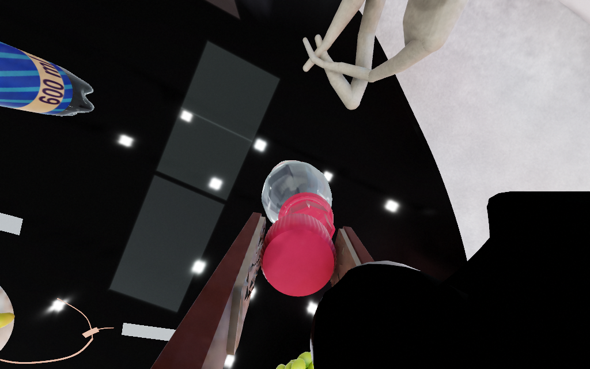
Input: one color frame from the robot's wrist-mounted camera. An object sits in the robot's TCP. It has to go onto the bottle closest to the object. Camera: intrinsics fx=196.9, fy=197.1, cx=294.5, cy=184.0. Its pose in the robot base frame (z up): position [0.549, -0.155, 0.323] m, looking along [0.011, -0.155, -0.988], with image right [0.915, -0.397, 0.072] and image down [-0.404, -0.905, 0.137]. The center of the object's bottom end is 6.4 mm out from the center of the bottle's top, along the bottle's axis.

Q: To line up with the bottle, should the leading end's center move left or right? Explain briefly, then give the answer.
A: Leading end at (297, 245), bottle at (310, 230)
Gap along the axis ≈ 6.4 mm
Pushed straight on, it lands at (296, 239)
Its miss has a component of 15.7 px left
Scale that way ≈ 2.04 px/mm
Offset = 15.7 / 2.04 = 7.7 mm
=> right
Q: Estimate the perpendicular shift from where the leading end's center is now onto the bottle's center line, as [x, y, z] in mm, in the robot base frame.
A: [8.0, 1.4, 0.0]
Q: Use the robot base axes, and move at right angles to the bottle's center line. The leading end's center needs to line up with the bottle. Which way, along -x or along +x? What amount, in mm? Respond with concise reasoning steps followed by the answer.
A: Move right ≈ 7.7 mm, along [0.99, -0.13, 0.00]
Move farther from the camera ≈ -2.4 mm, along [-0.13, -0.99, 0.00]
x: 7.7 × 0.99 + -2.4 × -0.13 = 7.9 mm
=> 7.9 mm +x
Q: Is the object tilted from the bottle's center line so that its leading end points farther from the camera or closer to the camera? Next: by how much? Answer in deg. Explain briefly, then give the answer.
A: Leading end at (297, 245)
10 mm back along its center line: (298, 255)
If it were straight, that would be at (299, 256)
The difference has a component of 0.6 px closer to the camera
At about 2.29 px/mm, that's 0.6 / 2.29 = 0.3 mm
Its tail end leans asin(0.3 / 10) = 2° that way, so its leading end points farther from the camera
=> 2° farther
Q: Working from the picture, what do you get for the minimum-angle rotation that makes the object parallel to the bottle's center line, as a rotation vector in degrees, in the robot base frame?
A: [2, 3, 0]
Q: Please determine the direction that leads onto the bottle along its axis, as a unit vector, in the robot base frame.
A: [0.00, 0.00, -1.00]
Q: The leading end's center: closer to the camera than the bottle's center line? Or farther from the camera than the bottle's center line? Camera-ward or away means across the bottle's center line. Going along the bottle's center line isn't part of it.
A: farther
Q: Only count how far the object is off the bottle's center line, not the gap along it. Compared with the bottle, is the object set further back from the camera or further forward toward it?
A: Further back
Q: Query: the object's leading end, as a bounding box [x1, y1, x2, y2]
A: [264, 213, 330, 276]
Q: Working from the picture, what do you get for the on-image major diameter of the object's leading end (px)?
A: 66
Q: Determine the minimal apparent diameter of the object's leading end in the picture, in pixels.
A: 62
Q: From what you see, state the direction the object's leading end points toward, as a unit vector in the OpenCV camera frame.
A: [0.00, -0.13, 0.99]
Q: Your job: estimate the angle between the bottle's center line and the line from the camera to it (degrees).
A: 23
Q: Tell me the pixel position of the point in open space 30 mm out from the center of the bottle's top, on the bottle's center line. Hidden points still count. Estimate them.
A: (323, 263)
